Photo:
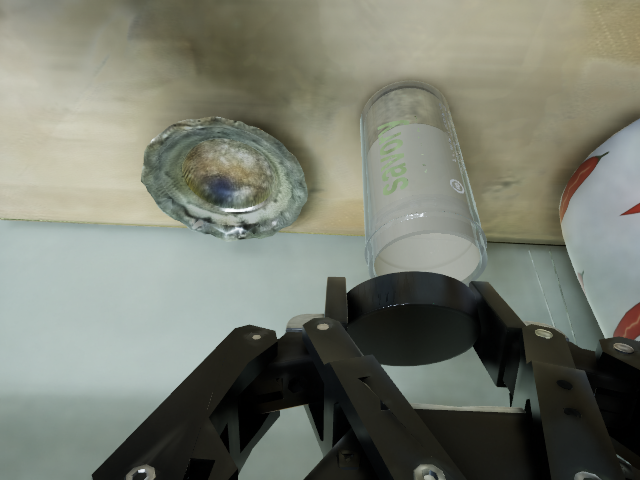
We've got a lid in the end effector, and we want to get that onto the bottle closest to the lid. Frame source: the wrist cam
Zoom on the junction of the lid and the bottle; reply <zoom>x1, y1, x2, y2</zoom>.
<zoom>250, 140, 570, 460</zoom>
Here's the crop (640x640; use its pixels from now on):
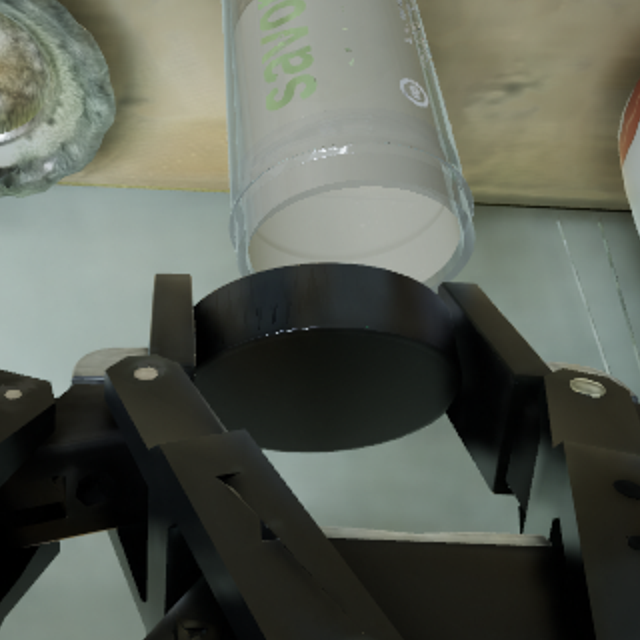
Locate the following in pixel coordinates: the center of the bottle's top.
(353, 255)
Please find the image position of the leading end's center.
(311, 337)
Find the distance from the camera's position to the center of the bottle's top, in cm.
17.3 cm
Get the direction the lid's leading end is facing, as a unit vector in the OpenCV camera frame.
[0.03, -0.78, 0.63]
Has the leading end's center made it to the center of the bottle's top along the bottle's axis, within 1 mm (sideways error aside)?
no
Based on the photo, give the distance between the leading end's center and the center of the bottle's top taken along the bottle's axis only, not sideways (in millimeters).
15.4 mm
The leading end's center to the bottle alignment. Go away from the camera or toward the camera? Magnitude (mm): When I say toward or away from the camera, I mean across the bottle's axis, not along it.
toward, 3.6 mm
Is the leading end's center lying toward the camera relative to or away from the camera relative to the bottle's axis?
away
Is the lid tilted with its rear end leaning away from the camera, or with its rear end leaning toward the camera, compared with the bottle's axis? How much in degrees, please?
away, 1 degree
